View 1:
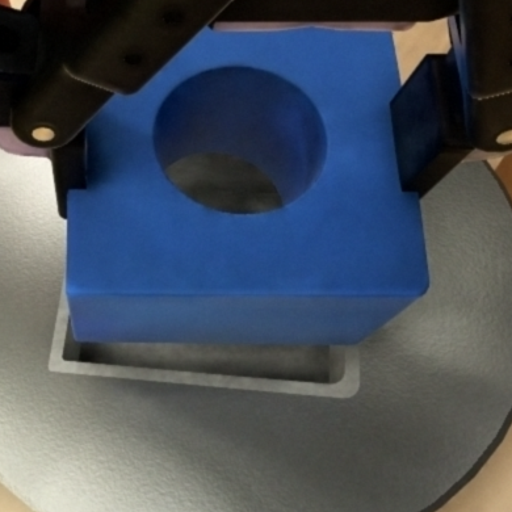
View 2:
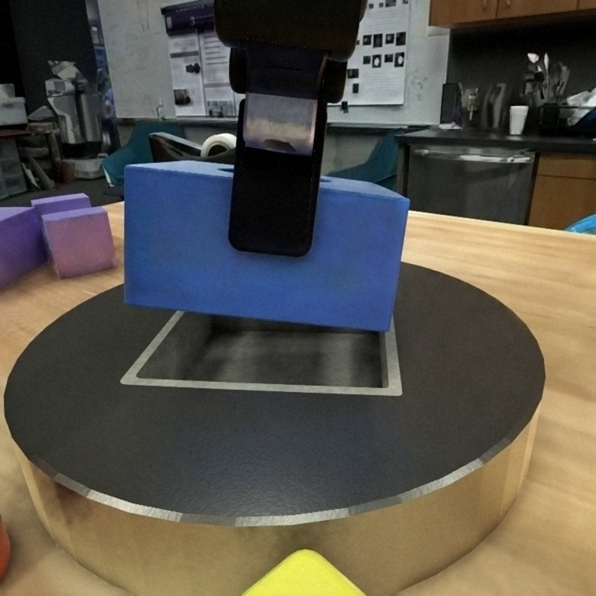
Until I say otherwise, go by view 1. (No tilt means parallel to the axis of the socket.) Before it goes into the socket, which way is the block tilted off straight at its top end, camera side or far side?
Camera side
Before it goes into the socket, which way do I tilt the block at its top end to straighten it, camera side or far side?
Far side
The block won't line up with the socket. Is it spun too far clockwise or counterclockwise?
It's spun 7° too far counterclockwise.
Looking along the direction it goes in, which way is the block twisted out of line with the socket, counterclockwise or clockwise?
It's twisted 7° counterclockwise out of line.
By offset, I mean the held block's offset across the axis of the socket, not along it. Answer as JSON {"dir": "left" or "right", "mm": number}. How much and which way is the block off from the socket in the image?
{"dir": "right", "mm": 1}
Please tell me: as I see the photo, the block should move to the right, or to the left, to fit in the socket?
To the left
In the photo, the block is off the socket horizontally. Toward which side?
The right side
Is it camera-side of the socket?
No.
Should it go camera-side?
Yes.
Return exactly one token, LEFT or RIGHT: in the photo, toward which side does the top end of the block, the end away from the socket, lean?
RIGHT
